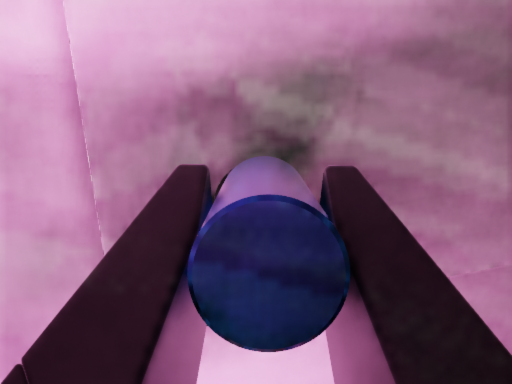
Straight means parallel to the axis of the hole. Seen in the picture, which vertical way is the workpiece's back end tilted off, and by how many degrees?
Up, 4°

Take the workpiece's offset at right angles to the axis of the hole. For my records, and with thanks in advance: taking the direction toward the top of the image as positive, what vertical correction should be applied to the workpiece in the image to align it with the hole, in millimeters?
-2.5 mm

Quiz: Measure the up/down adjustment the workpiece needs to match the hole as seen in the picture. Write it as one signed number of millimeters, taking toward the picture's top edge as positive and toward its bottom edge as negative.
-2.5 mm

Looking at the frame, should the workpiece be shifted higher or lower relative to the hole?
Lower

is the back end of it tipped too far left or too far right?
left

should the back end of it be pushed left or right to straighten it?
right
